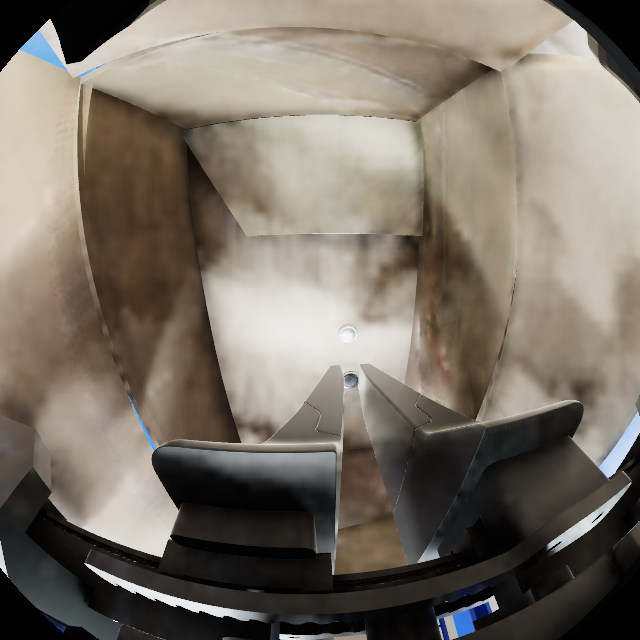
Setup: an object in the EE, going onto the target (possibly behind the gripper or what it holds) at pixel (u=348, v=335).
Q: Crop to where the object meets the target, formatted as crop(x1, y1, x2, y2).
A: crop(290, 310, 390, 410)
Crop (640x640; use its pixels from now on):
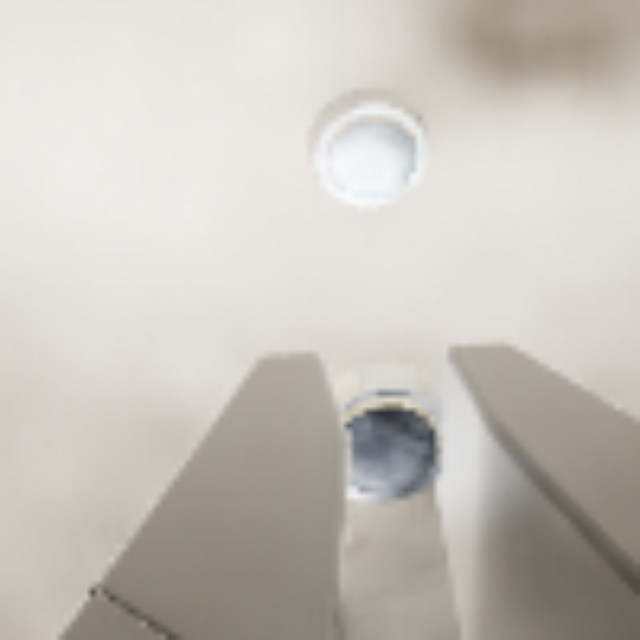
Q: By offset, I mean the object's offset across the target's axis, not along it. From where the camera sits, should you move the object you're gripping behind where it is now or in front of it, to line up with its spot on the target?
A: In front
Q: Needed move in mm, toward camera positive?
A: 4.7 mm
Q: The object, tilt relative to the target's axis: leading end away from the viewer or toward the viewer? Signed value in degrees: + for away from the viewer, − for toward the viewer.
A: +5
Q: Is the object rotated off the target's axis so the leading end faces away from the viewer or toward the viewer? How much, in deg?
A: away, 5°
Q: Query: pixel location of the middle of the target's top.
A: (373, 160)
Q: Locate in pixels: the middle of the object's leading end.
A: (379, 421)
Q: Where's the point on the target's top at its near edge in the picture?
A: (359, 109)
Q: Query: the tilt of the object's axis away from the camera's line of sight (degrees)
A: 32°
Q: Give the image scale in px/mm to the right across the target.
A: 13.7
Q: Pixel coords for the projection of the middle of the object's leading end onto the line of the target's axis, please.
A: (428, 343)
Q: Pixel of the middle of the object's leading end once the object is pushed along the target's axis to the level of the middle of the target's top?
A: (333, 229)
